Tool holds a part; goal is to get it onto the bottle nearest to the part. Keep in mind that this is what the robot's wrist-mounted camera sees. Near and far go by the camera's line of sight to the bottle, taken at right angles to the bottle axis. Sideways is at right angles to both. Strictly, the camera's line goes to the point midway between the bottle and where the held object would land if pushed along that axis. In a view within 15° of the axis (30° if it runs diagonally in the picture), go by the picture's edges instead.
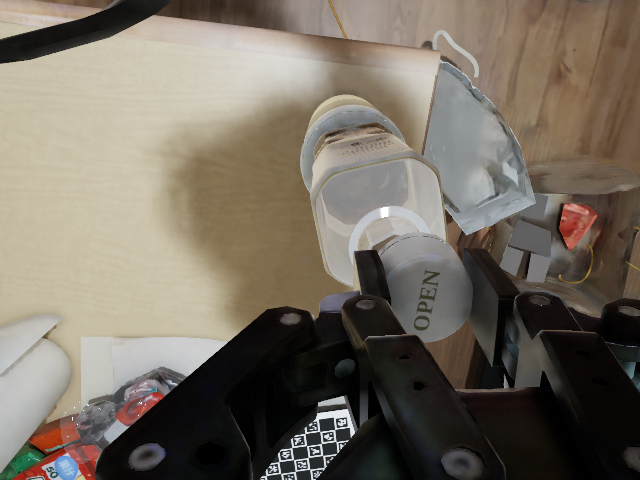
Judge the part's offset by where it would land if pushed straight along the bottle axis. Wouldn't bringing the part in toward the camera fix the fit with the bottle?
Yes
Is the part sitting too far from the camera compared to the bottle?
Yes
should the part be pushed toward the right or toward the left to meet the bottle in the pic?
toward the left
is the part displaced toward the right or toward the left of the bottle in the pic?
toward the right
